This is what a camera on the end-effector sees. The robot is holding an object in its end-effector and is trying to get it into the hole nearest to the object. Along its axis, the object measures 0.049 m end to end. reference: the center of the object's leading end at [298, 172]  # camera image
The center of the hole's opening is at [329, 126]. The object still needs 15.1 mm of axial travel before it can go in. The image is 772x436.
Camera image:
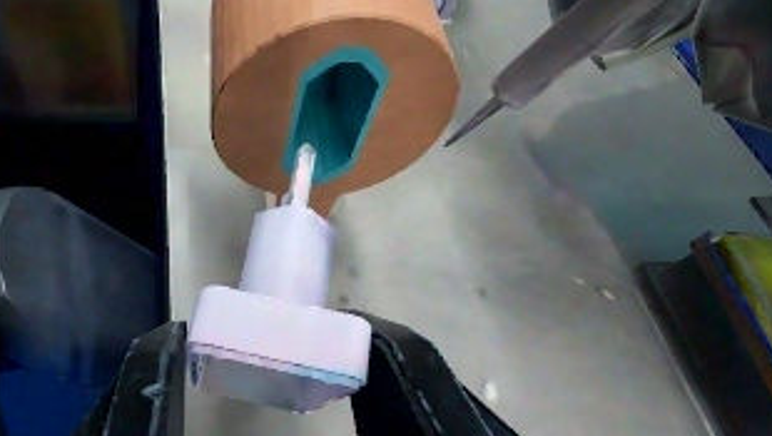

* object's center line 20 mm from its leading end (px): [283, 252]
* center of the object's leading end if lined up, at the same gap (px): [337, 175]
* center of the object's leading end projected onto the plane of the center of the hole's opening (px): [292, 122]
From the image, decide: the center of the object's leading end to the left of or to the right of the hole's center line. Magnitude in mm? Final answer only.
left, 8.4 mm
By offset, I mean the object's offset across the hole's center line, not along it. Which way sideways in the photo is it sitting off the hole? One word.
left
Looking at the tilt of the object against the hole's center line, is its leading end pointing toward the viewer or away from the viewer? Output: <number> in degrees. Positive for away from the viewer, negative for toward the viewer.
-3
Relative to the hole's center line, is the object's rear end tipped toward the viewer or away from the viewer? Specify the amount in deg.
away, 3°
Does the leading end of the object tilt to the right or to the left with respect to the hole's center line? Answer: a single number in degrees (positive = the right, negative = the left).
14
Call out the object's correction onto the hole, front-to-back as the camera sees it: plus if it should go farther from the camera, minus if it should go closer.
+3.6 mm
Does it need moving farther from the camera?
Yes.
